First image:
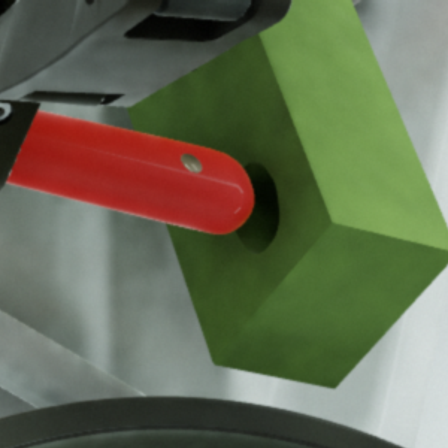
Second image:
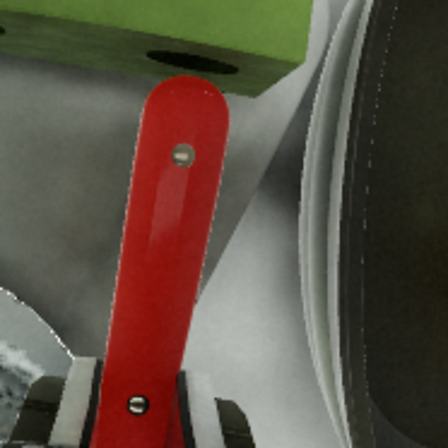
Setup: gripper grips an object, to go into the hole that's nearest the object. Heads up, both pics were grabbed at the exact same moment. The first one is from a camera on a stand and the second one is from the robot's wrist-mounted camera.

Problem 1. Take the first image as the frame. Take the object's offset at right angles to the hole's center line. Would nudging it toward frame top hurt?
Yes
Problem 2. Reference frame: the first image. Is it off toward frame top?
Yes
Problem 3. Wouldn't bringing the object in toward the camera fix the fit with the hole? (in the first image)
No
